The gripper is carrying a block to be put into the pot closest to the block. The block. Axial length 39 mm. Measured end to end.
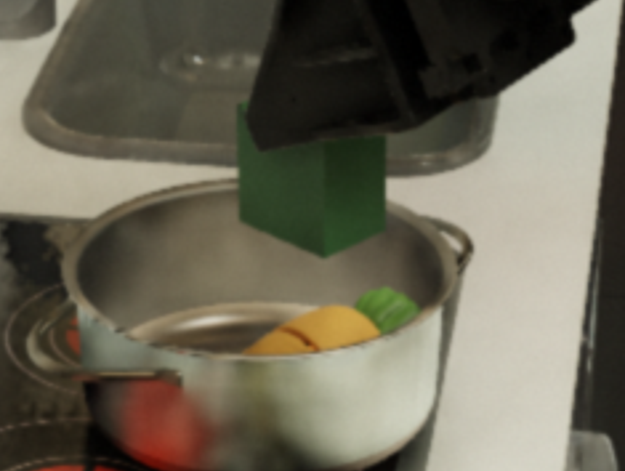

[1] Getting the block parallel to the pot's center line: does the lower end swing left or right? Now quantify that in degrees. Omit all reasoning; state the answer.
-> 1° left
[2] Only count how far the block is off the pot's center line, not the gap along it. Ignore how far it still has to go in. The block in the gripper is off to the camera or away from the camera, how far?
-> To the camera, 7.4 mm.
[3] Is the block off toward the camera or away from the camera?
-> toward the camera
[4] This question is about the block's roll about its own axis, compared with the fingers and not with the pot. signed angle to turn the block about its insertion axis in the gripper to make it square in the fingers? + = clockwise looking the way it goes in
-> -11°
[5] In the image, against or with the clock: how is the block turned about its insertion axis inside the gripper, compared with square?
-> with the clock
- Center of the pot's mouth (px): (260, 262)
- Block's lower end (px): (312, 225)
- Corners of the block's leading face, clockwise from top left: (238, 221), (300, 194), (385, 230), (324, 259)
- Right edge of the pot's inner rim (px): (447, 263)
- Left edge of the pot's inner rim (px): (72, 261)
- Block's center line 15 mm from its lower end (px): (311, 181)
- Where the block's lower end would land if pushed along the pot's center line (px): (311, 273)
